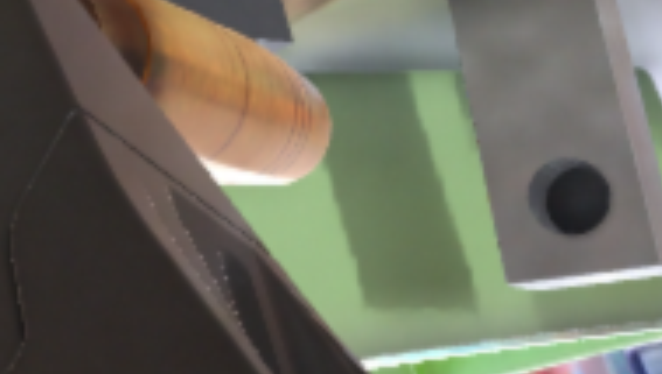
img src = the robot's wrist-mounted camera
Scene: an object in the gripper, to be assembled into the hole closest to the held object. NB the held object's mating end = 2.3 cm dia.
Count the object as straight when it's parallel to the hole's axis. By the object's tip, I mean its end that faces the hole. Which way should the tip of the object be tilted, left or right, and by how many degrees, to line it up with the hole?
Right, 10 degrees

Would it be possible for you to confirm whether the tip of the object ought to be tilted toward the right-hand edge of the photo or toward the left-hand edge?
It ought to be tilted toward the right-hand edge.

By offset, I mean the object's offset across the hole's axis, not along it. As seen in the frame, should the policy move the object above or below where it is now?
Above

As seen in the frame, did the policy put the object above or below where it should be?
Below

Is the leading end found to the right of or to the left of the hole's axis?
Left

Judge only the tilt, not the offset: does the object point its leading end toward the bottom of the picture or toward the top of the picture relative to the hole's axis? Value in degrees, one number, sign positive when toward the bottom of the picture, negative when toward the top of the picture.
-4
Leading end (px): (273, 127)
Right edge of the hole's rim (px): (610, 193)
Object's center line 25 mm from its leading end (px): (229, 111)
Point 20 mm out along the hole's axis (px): (550, 189)
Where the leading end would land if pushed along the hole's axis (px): (561, 220)
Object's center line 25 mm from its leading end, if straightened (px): (204, 105)
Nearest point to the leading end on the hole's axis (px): (284, 86)
